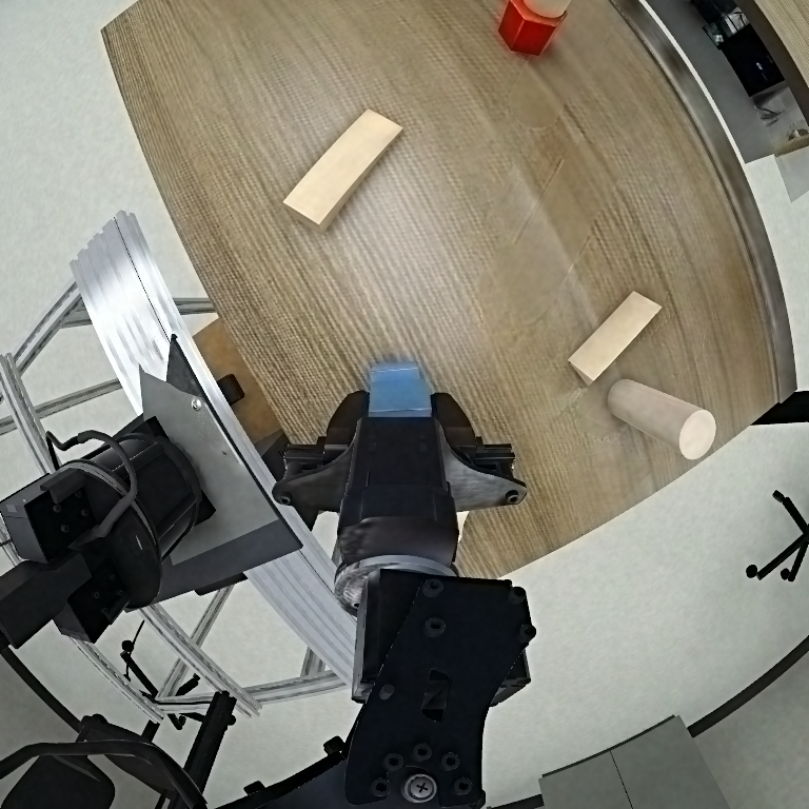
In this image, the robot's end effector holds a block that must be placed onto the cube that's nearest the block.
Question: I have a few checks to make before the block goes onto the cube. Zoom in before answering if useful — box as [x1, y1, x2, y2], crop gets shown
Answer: [320, 300, 450, 430]
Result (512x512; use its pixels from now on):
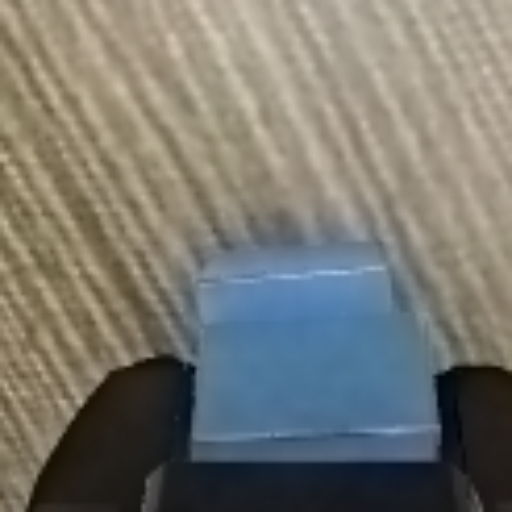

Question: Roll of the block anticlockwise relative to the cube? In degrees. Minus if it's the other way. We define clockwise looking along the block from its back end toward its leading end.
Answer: -3

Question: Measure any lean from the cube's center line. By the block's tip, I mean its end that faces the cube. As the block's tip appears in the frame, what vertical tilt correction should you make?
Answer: Tip tilted down

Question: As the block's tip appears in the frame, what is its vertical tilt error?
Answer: Tip tilted up

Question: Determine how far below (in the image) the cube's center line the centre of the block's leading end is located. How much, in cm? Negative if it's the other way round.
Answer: 0.0

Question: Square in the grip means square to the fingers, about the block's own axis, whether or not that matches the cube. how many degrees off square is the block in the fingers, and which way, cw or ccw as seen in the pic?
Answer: 3° ccw

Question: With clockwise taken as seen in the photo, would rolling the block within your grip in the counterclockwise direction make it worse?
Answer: Yes

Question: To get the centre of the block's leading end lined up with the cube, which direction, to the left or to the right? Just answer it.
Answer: Left

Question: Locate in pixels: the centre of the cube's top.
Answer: (301, 370)

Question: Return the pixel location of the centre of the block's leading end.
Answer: (318, 409)

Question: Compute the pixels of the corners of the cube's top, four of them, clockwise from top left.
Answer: (192, 279), (391, 261), (408, 459), (215, 477)

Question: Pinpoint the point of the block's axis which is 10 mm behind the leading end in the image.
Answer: (318, 448)

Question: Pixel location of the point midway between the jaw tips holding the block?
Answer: (315, 436)

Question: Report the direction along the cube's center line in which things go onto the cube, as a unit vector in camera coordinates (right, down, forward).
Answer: [0.00, -0.24, 0.97]

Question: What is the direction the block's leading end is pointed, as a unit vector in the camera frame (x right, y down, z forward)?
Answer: [-0.01, -0.51, 0.86]

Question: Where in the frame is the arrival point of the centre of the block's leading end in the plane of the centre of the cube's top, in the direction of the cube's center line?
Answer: (319, 373)

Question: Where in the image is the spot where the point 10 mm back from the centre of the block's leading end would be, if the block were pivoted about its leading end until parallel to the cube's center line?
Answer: (317, 427)
